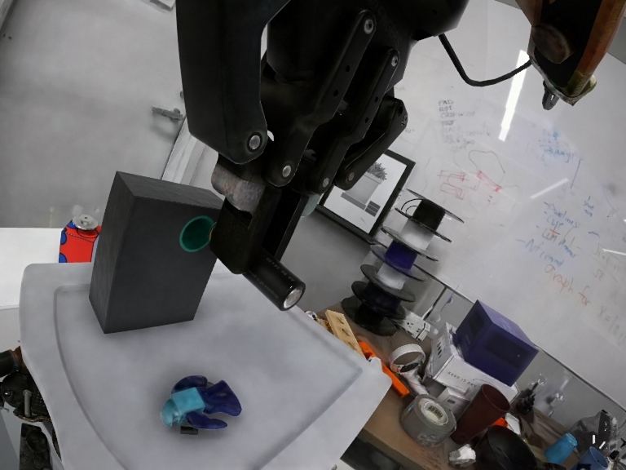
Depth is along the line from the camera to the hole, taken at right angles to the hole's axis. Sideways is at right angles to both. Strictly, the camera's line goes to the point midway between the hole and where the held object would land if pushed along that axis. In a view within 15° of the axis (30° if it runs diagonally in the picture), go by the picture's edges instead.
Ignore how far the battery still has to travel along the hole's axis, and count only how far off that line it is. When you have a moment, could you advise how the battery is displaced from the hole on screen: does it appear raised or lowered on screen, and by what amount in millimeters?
Raised, 8.6 mm
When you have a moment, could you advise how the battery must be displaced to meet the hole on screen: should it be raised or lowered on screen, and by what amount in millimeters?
Lowered, 8.6 mm
